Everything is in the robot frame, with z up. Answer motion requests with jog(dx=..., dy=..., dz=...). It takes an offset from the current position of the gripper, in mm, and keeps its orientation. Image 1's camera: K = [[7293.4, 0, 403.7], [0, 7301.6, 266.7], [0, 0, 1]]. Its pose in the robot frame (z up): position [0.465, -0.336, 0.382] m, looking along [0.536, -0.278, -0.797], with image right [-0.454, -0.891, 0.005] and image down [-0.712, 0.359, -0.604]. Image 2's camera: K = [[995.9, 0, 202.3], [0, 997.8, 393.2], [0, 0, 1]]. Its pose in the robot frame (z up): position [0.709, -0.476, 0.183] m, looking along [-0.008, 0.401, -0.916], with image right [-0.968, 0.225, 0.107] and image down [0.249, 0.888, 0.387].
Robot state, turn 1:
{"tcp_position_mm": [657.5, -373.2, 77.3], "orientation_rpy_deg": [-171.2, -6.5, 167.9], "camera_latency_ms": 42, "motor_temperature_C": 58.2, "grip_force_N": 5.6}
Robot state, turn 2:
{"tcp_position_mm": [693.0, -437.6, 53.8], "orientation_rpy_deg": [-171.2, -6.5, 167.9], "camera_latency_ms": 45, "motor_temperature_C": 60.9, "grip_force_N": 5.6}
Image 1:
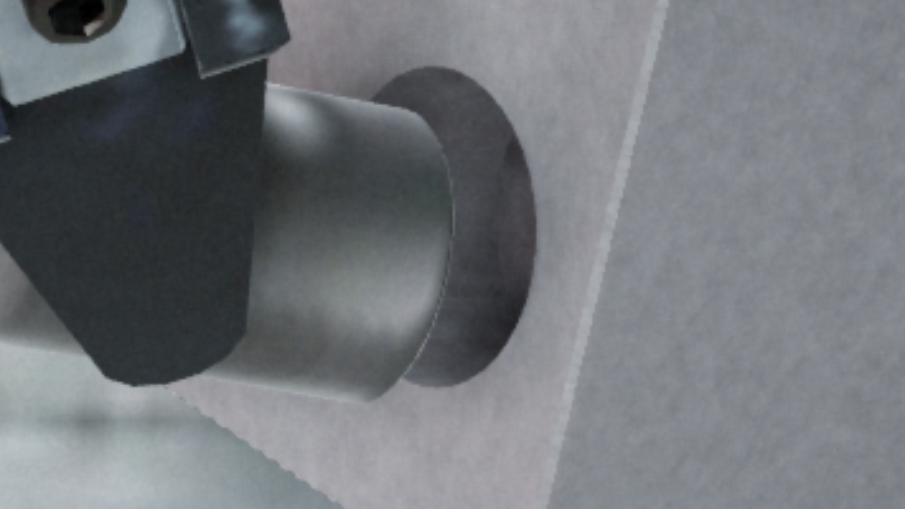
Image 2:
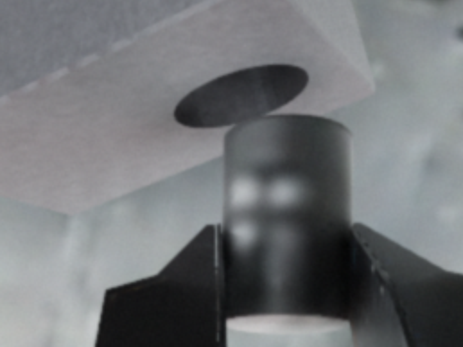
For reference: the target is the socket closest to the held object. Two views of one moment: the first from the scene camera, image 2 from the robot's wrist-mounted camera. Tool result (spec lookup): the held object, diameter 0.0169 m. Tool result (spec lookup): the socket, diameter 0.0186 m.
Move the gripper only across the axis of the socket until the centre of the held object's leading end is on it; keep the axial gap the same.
jog(dx=4.4, dy=1.1, dz=-1.9)
